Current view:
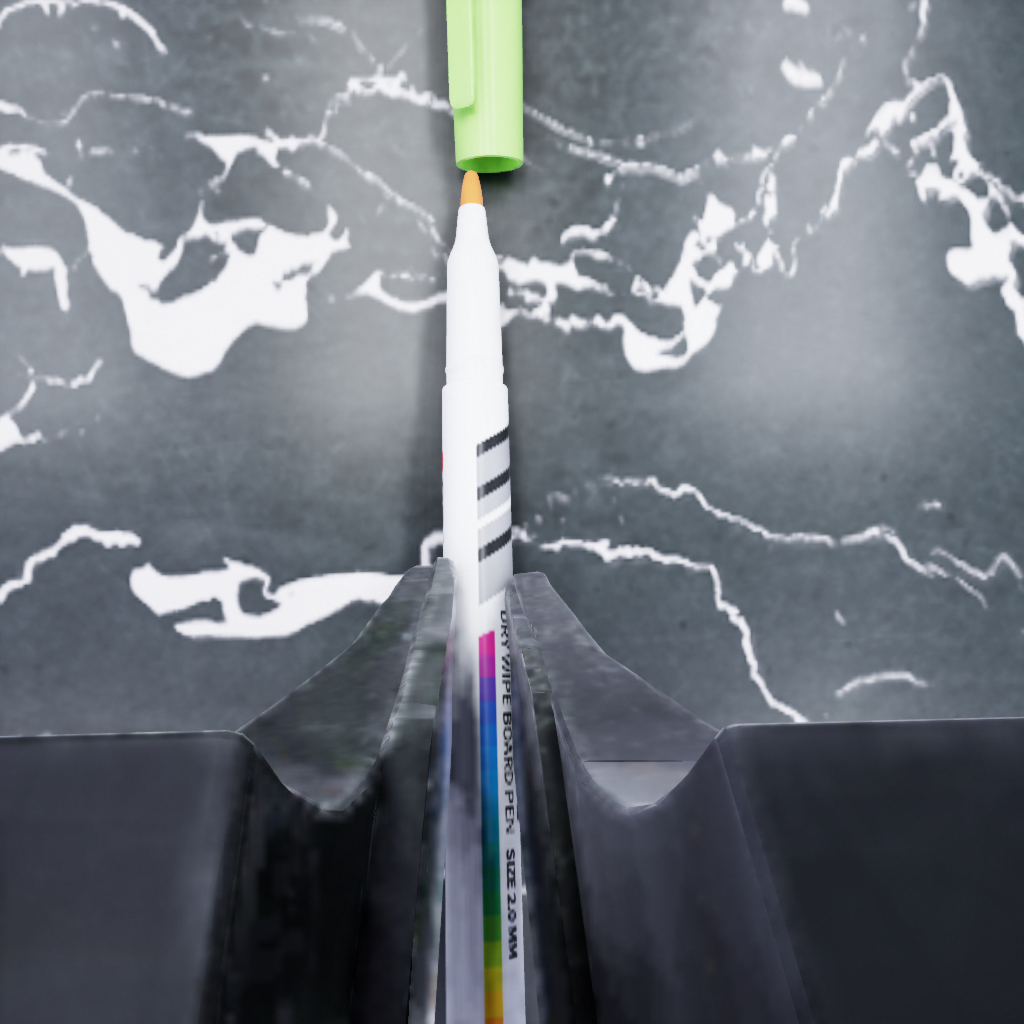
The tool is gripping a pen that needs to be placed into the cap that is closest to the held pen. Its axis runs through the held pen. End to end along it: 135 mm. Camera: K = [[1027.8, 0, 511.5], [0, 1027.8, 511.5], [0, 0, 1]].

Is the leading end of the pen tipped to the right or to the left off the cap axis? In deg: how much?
0 degrees
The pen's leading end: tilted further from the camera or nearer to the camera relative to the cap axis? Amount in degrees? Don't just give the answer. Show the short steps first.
If it were straight, the pen would be seen about 76° from end-on
It's seen about 60° from end-on
Its tail end leans 76 - 60 = 16° nearer to the camera, so its leading end points further from the camera
=> 16 degrees further
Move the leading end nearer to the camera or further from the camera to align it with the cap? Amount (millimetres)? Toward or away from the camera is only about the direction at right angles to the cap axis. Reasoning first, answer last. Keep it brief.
Leading end at (471, 171), cap at (489, 164)
Gap along the axis ≈ 1.8 mm
Pushed straight in, it lands at (470, 159)
Its miss has a component of 5.3 px nearer to the camera
Scale that way ≈ 1.69 px/mm
Offset = 5.3 / 1.69 = 3.1 mm
=> 3.1 mm further
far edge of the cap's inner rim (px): (489, 172)
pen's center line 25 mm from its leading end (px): (473, 321)
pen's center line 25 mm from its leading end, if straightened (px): (476, 332)
